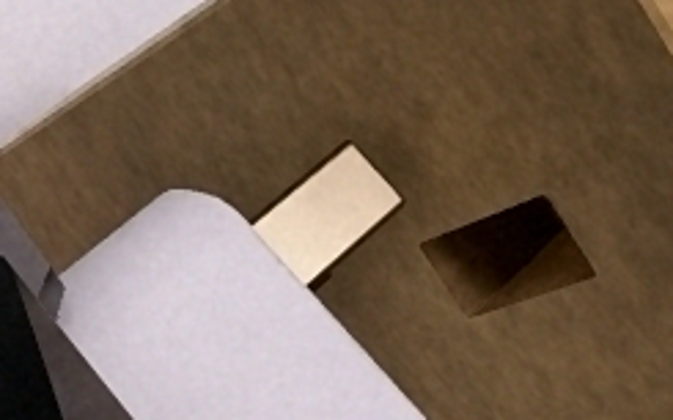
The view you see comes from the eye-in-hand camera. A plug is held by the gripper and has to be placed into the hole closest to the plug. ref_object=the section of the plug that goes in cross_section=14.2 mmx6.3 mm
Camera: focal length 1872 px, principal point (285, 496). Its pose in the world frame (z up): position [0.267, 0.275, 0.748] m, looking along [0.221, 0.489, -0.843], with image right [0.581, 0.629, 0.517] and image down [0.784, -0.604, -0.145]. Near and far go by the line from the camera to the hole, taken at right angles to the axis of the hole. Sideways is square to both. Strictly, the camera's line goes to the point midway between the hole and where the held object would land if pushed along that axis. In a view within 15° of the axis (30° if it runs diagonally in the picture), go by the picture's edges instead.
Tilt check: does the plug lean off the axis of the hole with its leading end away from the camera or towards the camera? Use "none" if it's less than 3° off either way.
none

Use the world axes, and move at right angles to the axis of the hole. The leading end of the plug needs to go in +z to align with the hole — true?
Yes

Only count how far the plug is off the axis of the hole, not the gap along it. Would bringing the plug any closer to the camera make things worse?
No

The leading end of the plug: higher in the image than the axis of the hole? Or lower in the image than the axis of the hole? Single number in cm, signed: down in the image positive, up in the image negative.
-1.1

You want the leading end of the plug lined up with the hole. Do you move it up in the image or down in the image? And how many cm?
Down, 1.1 cm

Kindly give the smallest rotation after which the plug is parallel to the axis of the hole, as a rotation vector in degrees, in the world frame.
[0, 0, 0]

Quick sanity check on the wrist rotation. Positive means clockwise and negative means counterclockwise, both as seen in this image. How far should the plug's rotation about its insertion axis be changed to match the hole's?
13.2°

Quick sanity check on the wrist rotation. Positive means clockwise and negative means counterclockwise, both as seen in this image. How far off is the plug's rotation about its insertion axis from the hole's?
-13.2°

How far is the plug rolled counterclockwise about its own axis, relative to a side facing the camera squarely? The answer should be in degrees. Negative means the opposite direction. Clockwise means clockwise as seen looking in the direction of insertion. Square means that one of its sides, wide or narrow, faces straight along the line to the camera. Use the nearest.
3.2

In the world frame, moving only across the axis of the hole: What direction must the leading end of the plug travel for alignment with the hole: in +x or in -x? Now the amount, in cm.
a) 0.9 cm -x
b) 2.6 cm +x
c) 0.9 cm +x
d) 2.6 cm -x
c

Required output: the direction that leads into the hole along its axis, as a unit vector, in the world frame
[0.00, 1.00, 0.00]

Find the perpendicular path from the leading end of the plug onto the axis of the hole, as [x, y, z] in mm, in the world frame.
[9.5, 0.0, 8.1]
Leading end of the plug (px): (339, 211)
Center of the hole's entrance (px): (504, 259)
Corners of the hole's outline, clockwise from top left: (417, 244), (545, 193), (598, 276), (467, 319)
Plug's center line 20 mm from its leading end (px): (162, 363)
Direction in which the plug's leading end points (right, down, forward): [0.62, -0.60, 0.50]
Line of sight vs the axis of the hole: 50.9°

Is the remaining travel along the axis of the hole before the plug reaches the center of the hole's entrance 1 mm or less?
No
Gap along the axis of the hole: 0.4 cm
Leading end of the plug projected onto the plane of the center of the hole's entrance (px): (369, 184)
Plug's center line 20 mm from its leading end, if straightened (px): (161, 363)
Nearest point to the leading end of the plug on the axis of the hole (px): (474, 287)
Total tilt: 0.5°
